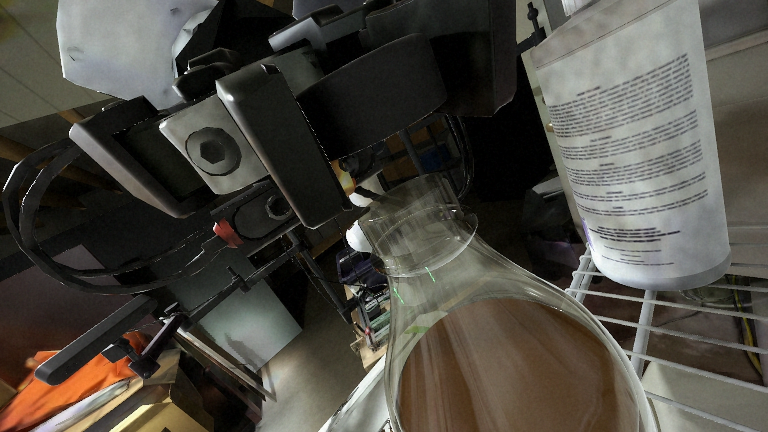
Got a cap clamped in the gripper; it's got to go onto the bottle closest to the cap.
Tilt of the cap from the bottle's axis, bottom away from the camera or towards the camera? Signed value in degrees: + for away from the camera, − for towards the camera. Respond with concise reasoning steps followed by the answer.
Bottom at [377, 129]
10 mm back along its center line: [355, 80]
If it were straight, that would be at [354, 82]
The difference has a component of 1.6 px towards the camera
At about 1.13 px/mm, that's 1.6 / 1.13 = 1.4 mm
Its tail end leans asin(1.4 / 10) = 8° that way, so its bottom points away from the camera
So: 8
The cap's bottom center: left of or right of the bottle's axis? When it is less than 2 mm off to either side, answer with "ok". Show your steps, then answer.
Bottom at [377, 129], bottle at [398, 195]
Gap along the axis ≈ 15.8 mm
Pushed straight on, it lands at [410, 193]
Its miss has a component of 11.1 px right
Scale that way ≈ 4.25 px/mm
Offset = 11.1 / 4.25 = 2.6 mm
So: Right
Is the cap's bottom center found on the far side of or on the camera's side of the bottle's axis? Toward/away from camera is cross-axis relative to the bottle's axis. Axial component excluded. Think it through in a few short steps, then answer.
Bottom at [377, 129], bottle at [398, 195]
Gap along the axis ≈ 15.8 mm
Pushed straight on, it lands at [410, 193]
Its miss has a component of 4.4 px towards the camera
Scale that way ≈ 1.02 px/mm
Offset = 4.4 / 1.02 = 4.3 mm
So: Camera's side
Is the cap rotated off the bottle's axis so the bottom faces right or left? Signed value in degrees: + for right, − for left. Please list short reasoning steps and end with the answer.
Bottom at [377, 129]
10 mm back along its center line: [355, 80]
If it were straight, that would be at [354, 82]
The difference has a component of 2.0 px right
At about 5.13 px/mm, that's 2.0 / 5.13 = 0.4 mm
Its tail end leans asin(0.4 / 10) = 2° that way, so its bottom points left
So: -2
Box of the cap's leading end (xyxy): [314, 95, 448, 164]
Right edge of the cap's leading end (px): [444, 95]
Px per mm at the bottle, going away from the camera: 1.0
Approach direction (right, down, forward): [0.47, 0.84, 0.28]
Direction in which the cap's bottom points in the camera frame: [0.42, 0.81, 0.42]
